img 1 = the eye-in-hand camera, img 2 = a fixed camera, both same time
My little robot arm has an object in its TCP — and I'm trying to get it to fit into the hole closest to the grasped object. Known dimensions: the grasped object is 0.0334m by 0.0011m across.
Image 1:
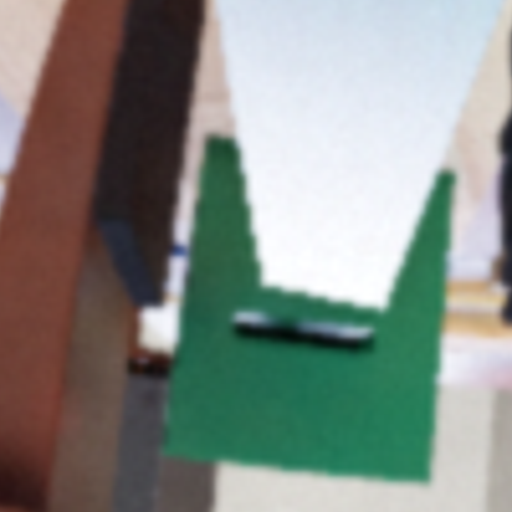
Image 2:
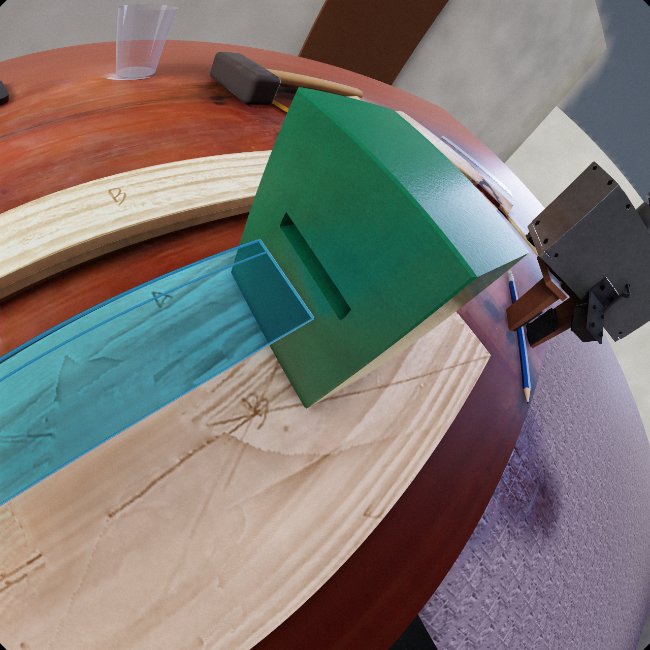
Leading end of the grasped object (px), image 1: (324, 294)
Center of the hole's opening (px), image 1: (304, 333)
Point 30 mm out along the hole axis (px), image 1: (320, 321)
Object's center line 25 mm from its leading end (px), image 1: (325, 277)
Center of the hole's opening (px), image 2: (311, 263)
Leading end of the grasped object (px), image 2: (286, 276)
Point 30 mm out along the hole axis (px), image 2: (218, 286)
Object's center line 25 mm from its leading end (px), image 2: (220, 306)
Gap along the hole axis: 2.8 mm
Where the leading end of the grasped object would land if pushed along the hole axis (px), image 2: (293, 275)
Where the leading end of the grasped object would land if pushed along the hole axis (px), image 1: (322, 296)
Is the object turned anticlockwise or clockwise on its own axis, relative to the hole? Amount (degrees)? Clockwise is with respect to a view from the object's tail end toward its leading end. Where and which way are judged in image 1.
6° clockwise
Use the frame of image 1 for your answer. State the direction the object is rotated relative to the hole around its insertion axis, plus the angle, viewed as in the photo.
clockwise, 6°
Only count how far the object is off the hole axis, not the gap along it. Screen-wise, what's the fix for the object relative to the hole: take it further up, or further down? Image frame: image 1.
Take it further down on the screen.
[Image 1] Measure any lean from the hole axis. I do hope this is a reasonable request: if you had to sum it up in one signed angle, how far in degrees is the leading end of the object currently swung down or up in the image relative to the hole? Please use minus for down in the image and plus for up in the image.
-2°
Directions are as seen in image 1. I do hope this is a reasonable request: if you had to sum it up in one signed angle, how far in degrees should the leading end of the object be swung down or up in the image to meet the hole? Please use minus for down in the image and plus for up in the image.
+2°
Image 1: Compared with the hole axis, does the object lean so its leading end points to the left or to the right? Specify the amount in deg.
8° right
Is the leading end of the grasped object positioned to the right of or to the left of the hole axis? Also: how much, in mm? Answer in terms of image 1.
4.9 mm right
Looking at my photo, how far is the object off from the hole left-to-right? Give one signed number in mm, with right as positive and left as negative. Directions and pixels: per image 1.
+4.9 mm
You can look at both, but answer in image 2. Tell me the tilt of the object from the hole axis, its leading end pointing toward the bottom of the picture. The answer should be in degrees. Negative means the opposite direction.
-8
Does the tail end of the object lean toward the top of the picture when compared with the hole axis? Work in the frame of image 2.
No
